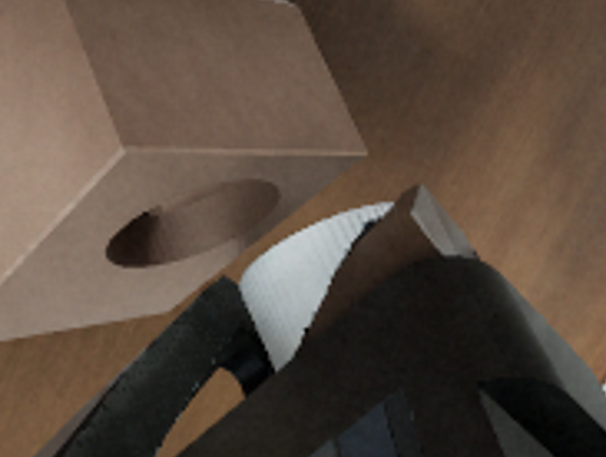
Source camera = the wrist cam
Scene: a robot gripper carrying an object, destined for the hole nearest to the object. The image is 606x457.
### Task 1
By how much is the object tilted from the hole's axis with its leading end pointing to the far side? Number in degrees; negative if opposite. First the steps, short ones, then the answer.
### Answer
If it were straight, the object would be seen about 75° from end-on
It's seen about 73° from end-on
Its rear end leans 75 - 73 = 2° to the near side, so its leading end points to the far side
=> 2

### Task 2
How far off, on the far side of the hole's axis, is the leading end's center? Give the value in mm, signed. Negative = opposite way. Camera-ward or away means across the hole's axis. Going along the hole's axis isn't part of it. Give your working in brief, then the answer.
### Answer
Leading end at (327, 251), hole at (195, 225)
Gap along the axis ≈ 15.0 mm
Pushed straight in, it lands at (291, 171)
Its miss has a component of 14.7 px to the near side
Scale that way ≈ 2.07 px/mm
Offset = 14.7 / 2.07 = 7.1 mm
=> -7.1

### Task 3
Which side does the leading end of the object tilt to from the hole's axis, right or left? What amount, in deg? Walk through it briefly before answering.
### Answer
Leading end at (327, 251)
10 mm back along its center line: (352, 306)
If it were straight, that would be at (352, 307)
The difference has a component of 0.6 px right
At about 6.34 px/mm, that's 0.6 / 6.34 = 0.1 mm
Its rear end leans asin(0.1 / 10) = 1° that way, so its leading end points left
=> 1° left

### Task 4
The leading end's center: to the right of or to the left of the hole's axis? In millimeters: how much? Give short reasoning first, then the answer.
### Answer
Leading end at (327, 251), hole at (195, 225)
Gap along the axis ≈ 15.0 mm
Pushed straight in, it lands at (291, 171)
Its miss has a component of 109.2 px right
Scale that way ≈ 6.02 px/mm
Offset = 109.2 / 6.02 = 18.1 mm
=> 18.1 mm right

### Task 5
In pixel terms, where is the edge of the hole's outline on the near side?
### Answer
(176, 196)

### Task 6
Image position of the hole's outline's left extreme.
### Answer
(109, 261)

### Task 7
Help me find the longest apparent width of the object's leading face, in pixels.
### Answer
188

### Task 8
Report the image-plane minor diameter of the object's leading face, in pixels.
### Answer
55

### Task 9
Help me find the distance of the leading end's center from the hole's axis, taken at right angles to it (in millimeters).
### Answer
19.5
